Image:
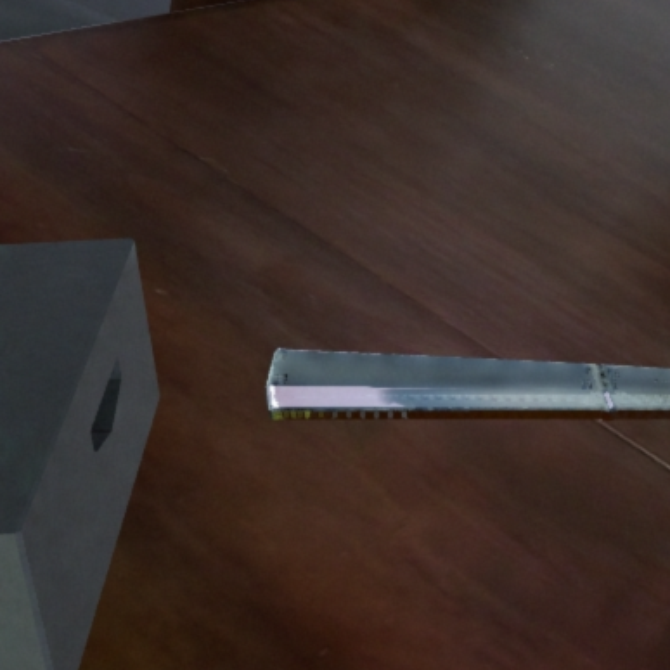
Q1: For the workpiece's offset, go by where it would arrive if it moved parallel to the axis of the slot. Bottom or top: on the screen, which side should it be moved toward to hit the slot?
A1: bottom
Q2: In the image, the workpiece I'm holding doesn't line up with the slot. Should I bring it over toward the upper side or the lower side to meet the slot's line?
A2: lower
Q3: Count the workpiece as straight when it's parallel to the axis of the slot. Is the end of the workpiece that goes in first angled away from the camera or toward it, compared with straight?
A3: toward
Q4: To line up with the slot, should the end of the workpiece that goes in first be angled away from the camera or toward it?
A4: away
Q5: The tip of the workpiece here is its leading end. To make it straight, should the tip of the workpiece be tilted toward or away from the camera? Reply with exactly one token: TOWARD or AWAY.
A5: AWAY
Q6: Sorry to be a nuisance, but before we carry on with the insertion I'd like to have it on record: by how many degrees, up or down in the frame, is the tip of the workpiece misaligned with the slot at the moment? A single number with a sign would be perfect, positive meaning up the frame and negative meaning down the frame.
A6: +3°
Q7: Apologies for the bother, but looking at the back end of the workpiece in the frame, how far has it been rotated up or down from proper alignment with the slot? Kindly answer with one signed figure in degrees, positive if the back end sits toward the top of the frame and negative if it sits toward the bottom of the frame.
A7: -3°
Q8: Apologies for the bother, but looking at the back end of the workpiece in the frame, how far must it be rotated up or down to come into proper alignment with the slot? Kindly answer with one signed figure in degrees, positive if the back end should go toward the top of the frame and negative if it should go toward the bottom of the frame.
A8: +3°
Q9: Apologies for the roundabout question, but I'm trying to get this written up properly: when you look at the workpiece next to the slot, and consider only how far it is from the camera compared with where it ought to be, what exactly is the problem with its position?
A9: It's too far from the camera
